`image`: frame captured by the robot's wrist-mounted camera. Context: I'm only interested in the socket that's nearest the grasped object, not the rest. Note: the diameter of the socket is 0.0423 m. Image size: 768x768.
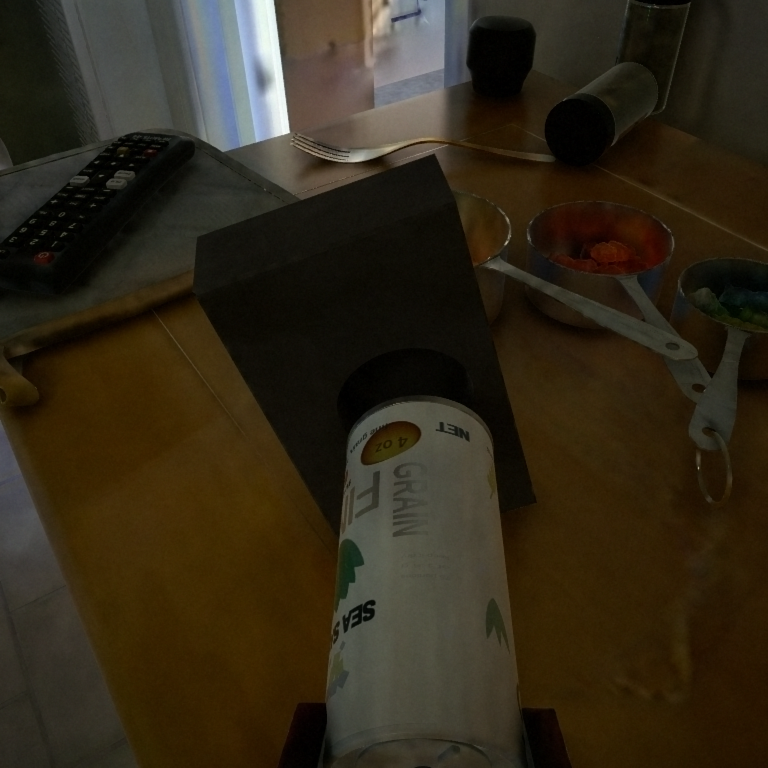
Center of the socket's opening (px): [405, 403]
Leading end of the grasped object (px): [419, 449]
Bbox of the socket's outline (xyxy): [337, 348, 473, 451]
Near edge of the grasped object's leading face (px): [407, 394]
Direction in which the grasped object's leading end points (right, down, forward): [0.03, -0.65, 0.76]
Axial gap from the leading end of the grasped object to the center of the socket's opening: 22 mm
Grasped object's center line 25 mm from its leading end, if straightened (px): [436, 517]
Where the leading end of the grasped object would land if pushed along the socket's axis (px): [407, 398]
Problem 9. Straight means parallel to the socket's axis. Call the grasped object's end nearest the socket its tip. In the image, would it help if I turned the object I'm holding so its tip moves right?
No
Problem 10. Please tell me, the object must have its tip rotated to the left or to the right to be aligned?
To the left.
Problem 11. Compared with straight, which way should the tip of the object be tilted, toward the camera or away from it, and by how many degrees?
Toward the camera, 2°
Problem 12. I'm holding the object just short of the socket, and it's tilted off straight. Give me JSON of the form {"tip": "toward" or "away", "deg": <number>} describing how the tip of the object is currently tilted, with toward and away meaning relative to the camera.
{"tip": "away", "deg": 2}
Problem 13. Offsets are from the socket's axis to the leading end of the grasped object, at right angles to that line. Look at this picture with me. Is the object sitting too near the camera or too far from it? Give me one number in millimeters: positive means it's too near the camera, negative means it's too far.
+2 mm
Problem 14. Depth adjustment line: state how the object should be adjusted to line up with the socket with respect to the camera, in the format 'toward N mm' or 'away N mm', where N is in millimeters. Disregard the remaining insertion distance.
away 2 mm
